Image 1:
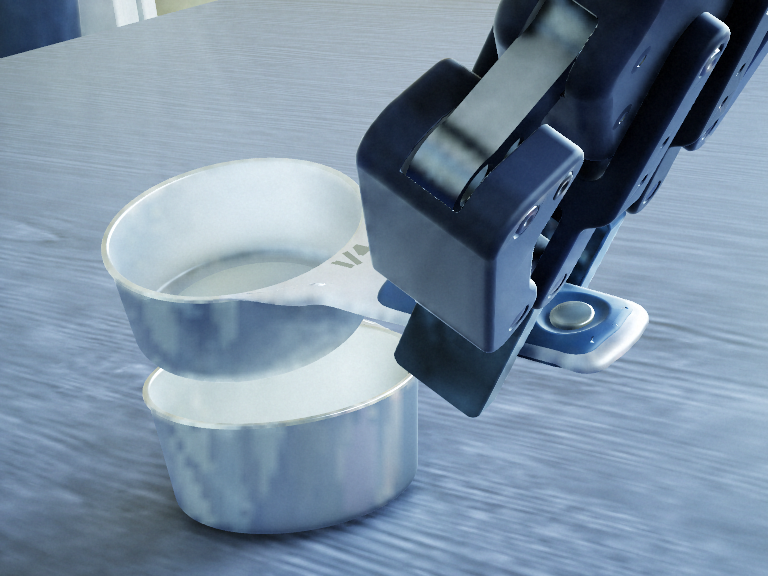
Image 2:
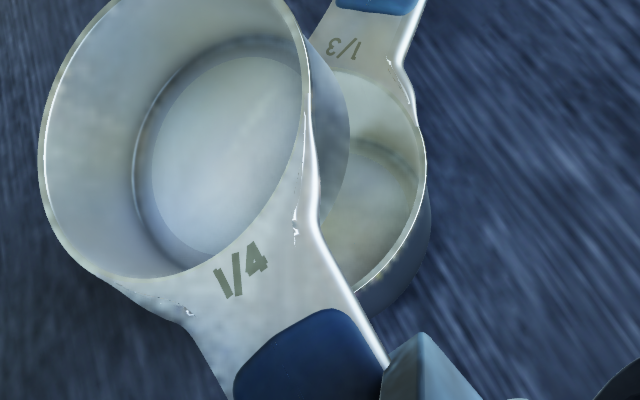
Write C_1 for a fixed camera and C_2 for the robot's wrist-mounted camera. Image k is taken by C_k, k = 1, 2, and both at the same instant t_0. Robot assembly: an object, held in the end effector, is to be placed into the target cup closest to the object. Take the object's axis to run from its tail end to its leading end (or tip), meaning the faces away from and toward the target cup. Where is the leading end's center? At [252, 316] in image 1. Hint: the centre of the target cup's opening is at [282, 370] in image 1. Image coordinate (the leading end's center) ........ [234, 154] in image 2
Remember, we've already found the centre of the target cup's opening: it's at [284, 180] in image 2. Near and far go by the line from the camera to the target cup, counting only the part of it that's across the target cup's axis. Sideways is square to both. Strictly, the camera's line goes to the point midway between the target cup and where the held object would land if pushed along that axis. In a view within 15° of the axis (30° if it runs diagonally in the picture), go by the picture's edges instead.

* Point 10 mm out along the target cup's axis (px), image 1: [276, 330]
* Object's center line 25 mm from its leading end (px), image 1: [234, 223]
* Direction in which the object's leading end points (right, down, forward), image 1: [0.13, 0.83, 0.54]
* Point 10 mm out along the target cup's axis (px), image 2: [267, 159]
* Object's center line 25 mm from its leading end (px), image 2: [158, 117]
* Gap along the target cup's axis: 15.0 mm
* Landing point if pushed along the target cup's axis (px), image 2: [263, 186]
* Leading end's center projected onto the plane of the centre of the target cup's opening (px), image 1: [261, 376]
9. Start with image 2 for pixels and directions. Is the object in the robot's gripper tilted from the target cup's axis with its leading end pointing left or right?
Right
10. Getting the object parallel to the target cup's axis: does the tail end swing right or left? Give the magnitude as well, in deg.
Right, 13 degrees
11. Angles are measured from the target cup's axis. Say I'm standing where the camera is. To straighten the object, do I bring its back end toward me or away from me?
Away
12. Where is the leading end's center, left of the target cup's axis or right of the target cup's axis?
Left
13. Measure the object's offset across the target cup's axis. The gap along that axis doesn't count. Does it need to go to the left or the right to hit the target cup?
right
